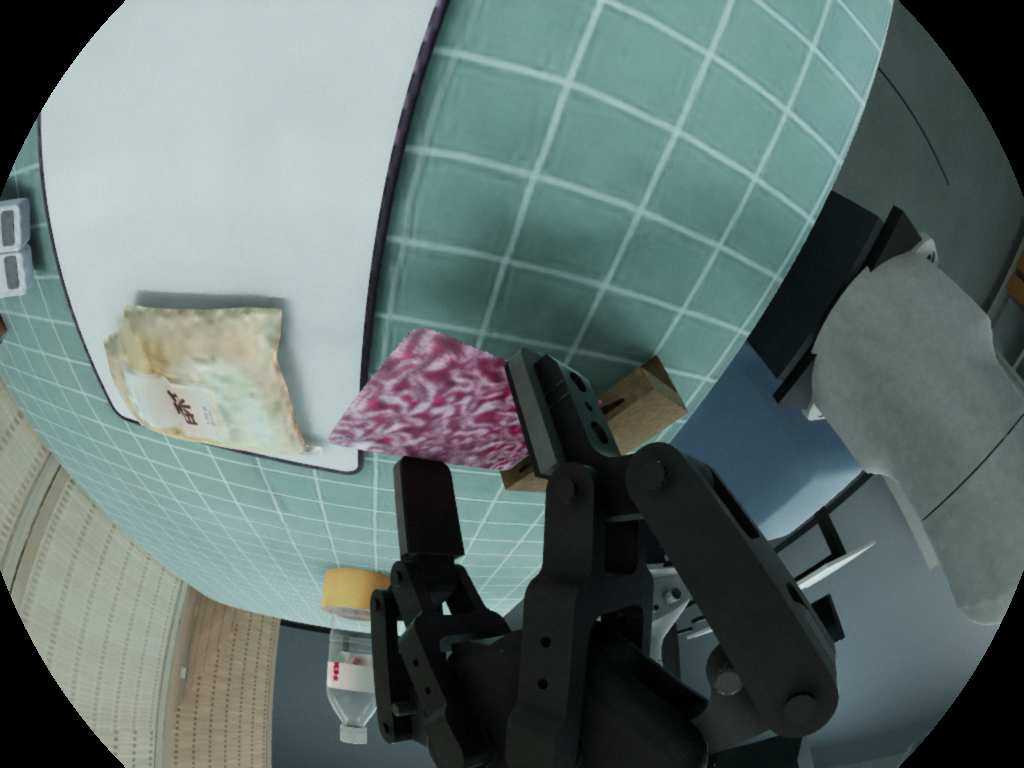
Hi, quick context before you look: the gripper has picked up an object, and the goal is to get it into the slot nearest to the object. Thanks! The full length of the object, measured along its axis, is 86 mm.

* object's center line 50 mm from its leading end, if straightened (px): (460, 416)

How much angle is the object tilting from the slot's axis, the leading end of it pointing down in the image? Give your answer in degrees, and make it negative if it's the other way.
0

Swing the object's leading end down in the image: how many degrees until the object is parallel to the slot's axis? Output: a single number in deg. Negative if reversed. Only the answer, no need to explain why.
0

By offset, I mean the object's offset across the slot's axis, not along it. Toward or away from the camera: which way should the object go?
Toward the camera

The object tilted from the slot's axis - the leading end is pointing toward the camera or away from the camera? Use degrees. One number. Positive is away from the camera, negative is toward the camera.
1

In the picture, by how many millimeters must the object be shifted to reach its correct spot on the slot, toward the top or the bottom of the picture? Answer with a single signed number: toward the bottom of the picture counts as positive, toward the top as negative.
-3.0 mm

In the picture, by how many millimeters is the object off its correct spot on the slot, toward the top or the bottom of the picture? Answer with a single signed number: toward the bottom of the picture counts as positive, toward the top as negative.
+3.0 mm
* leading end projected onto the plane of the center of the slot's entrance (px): (561, 441)
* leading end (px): (552, 439)
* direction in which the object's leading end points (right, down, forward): [0.67, 0.24, 0.70]
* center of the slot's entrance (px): (566, 435)
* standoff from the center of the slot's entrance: 6.2 mm
